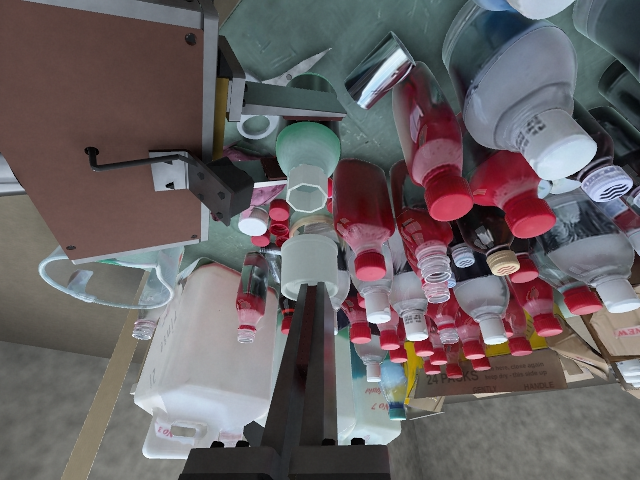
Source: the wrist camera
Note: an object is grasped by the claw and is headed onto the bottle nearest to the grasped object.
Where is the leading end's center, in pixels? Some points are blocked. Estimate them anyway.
[309, 248]
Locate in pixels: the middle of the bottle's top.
[306, 198]
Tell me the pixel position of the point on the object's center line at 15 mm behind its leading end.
[309, 272]
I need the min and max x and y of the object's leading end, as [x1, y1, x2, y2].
[281, 232, 337, 261]
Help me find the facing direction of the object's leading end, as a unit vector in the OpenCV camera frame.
[-0.03, -0.83, 0.55]
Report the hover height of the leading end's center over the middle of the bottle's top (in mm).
32
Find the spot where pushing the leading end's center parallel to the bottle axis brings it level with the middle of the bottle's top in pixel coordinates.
[310, 205]
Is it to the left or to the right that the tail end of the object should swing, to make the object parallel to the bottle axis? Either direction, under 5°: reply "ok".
ok
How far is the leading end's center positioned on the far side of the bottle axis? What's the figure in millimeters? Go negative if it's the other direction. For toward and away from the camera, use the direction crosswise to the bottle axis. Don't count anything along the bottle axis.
6
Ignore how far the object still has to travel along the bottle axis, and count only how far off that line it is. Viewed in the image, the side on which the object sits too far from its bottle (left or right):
Right
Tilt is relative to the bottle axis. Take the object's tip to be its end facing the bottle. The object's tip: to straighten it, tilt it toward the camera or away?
Away, by 3°.
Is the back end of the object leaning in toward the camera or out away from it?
away
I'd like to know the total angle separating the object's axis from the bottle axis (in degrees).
4
